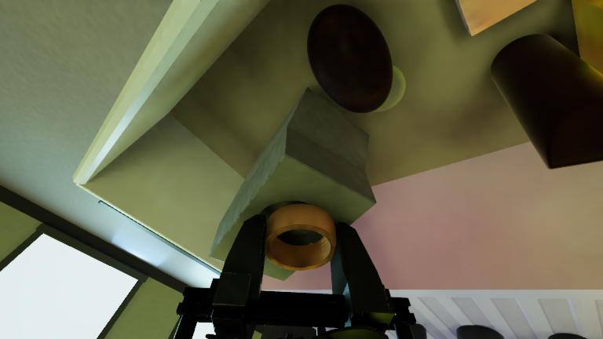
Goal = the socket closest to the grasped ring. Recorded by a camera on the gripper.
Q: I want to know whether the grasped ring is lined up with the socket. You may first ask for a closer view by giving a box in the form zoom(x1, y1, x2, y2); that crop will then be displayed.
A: zoom(230, 150, 370, 290)
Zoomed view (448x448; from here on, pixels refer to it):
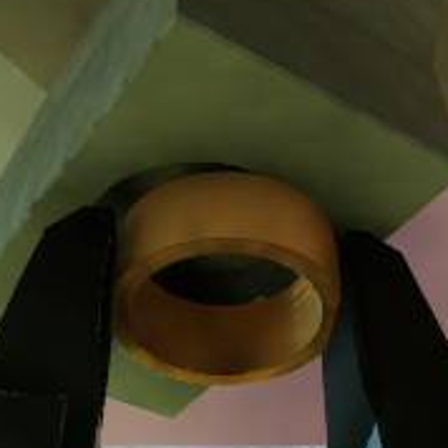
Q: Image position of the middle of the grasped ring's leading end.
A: (225, 249)
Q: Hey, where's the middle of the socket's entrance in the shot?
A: (197, 242)
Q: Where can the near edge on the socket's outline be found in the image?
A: (196, 161)
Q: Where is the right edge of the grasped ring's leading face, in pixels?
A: (333, 250)
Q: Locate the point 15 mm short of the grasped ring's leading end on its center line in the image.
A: (225, 318)
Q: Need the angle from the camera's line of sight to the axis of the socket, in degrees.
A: 50°
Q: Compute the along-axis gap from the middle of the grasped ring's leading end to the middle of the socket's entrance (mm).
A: 1.9 mm
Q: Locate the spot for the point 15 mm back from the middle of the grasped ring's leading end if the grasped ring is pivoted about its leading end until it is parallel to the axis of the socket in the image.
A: (225, 320)
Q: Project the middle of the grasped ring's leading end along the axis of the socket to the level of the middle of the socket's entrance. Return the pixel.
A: (224, 241)
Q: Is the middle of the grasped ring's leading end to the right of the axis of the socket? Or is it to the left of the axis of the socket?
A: right
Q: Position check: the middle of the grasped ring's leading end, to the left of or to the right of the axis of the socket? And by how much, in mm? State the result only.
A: right, 5.1 mm
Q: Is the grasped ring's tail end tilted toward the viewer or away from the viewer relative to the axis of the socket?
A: toward
